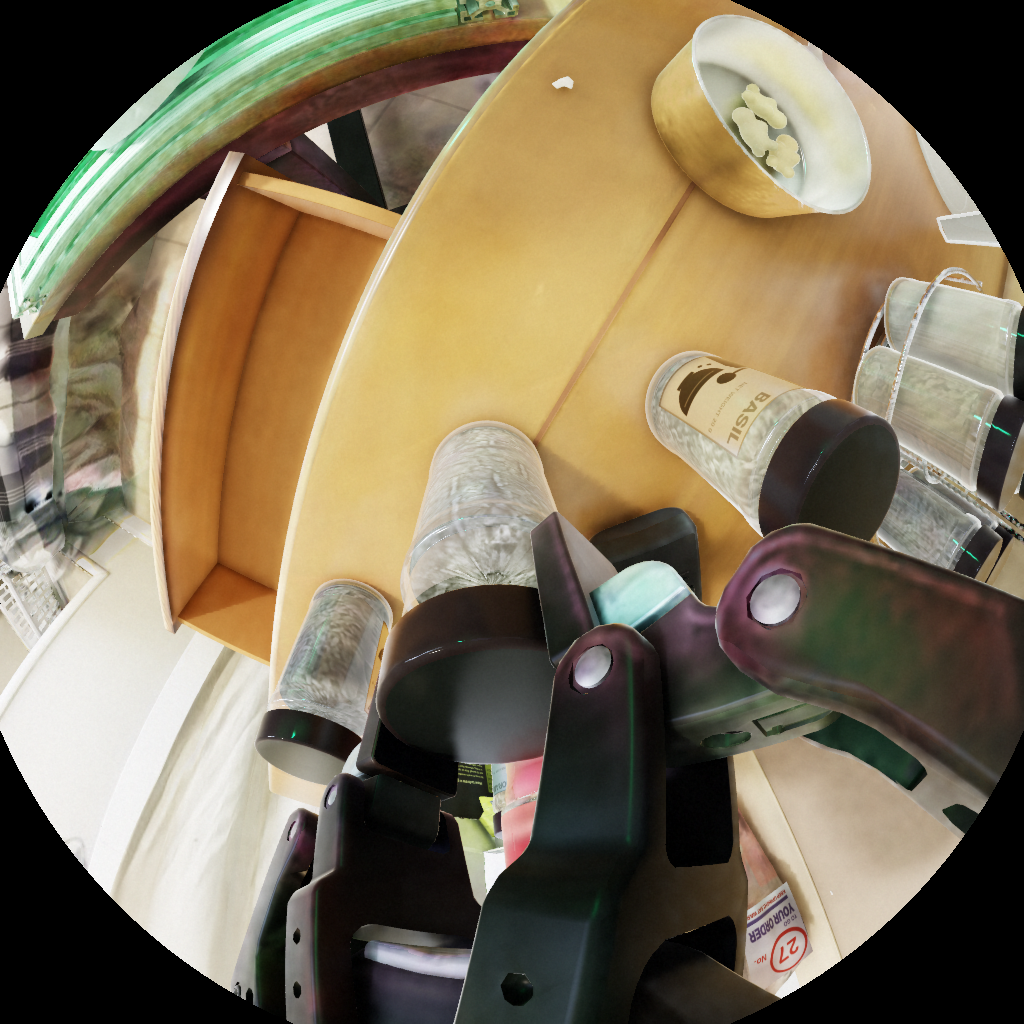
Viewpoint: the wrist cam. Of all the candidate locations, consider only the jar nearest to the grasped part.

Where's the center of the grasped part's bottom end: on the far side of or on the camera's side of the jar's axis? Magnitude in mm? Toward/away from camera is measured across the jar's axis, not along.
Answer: 2 mm to the far side
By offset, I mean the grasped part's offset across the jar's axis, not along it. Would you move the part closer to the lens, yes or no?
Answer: Yes
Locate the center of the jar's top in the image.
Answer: [491, 597]
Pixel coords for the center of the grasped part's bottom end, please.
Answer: [493, 666]
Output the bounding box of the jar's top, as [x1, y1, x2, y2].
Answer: [399, 519, 582, 655]
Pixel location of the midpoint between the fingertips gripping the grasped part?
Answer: [491, 608]
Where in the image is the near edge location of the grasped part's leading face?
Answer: [489, 583]
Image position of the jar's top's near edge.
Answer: [488, 517]
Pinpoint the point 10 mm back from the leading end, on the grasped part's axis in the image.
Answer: [497, 706]
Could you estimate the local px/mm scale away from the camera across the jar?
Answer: 3.1
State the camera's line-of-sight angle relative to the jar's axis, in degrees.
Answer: 42.5
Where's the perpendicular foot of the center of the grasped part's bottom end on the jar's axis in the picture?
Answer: [495, 659]
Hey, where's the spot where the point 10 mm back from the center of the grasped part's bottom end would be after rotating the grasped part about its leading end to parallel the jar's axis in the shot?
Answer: [496, 706]
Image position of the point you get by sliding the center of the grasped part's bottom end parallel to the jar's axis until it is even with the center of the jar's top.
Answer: [490, 603]
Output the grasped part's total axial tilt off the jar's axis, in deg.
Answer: 1.2
